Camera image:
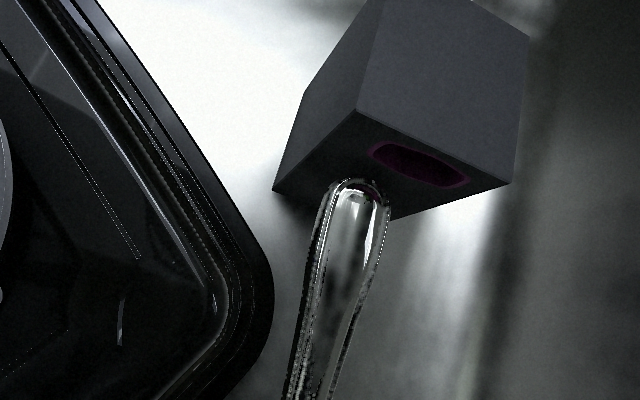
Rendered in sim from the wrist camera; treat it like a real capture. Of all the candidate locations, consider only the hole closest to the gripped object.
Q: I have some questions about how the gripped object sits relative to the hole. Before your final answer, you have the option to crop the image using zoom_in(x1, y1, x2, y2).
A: zoom_in(200, 30, 570, 400)
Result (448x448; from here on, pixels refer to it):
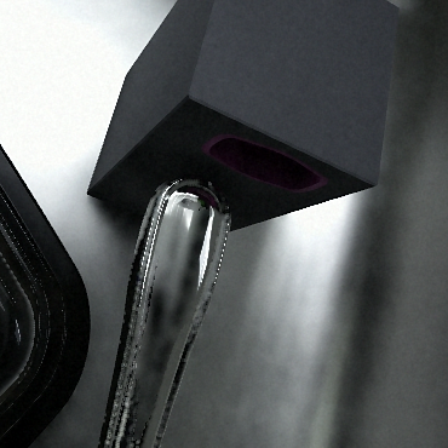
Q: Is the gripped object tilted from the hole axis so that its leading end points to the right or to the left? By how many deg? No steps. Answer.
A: 1 degree right
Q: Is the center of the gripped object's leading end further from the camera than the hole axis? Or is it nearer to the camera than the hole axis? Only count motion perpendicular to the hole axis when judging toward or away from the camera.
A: Further
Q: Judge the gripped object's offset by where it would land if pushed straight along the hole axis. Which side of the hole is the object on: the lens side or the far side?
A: the far side
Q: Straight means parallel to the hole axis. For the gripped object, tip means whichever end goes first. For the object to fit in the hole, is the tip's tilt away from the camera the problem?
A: No
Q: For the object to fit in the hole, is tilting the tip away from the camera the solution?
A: Yes
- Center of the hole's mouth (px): [264, 165]
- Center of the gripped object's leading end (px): [199, 178]
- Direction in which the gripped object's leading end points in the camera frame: [0.27, -0.93, 0.25]
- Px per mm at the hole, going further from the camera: 2.1
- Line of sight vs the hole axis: 64 degrees
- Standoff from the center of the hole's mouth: 2 mm
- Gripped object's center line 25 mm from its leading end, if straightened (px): [173, 278]
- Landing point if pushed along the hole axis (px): [201, 170]
